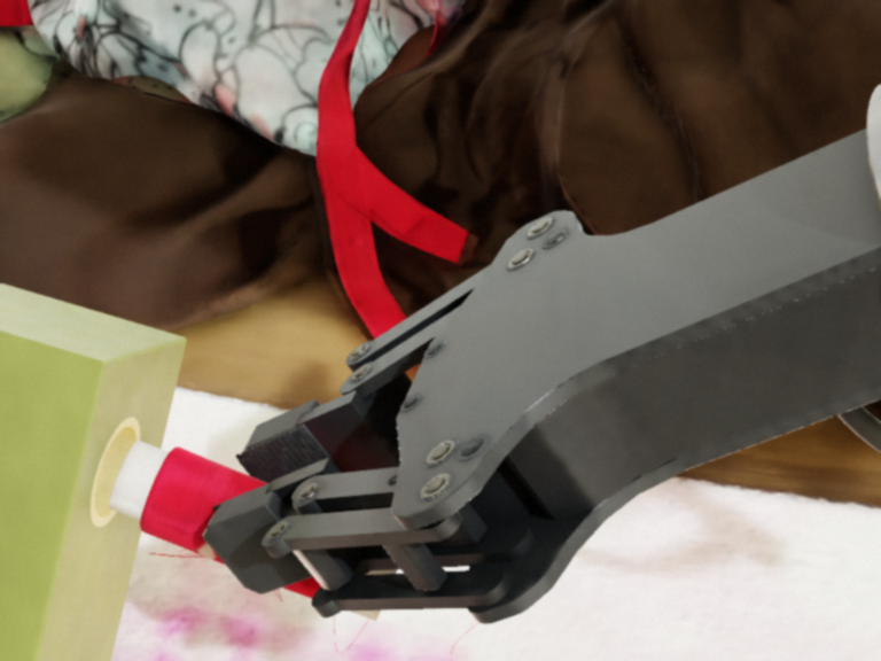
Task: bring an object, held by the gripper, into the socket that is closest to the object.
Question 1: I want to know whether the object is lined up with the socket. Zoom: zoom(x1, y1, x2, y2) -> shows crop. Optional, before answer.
zoom(0, 171, 490, 661)
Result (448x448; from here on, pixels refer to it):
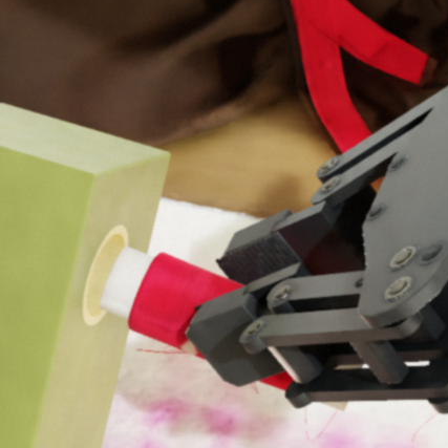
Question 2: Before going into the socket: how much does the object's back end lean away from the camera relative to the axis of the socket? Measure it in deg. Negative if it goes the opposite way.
10
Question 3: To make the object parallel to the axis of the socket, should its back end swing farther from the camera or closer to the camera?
closer
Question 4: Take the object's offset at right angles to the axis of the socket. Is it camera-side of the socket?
Yes.
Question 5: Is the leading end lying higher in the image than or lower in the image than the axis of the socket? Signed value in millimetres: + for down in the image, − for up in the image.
-0.1
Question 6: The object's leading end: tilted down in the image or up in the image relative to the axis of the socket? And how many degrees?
up, 5°
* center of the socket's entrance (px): (106, 275)
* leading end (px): (112, 277)
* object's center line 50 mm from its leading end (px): (327, 364)
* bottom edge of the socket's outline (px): (92, 317)
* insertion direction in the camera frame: [-0.95, -0.27, 0.18]
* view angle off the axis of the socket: 72°
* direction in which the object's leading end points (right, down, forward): [-0.93, -0.37, 0.01]
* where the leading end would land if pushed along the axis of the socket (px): (103, 274)
